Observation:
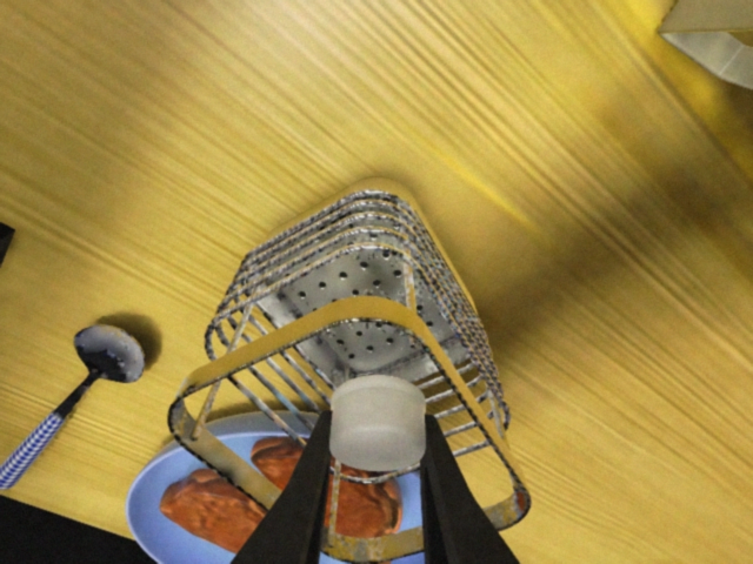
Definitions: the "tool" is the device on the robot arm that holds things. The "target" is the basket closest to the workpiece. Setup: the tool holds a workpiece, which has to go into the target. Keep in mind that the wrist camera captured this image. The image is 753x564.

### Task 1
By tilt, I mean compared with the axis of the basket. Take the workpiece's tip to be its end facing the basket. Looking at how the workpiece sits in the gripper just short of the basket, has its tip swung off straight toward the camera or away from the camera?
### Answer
Its tip has swung 11° toward the camera.

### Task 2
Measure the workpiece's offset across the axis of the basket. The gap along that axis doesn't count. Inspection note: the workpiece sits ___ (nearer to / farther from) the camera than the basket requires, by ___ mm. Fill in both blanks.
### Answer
Nearer to, 1.3 mm

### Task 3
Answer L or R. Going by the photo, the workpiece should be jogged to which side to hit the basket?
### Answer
L
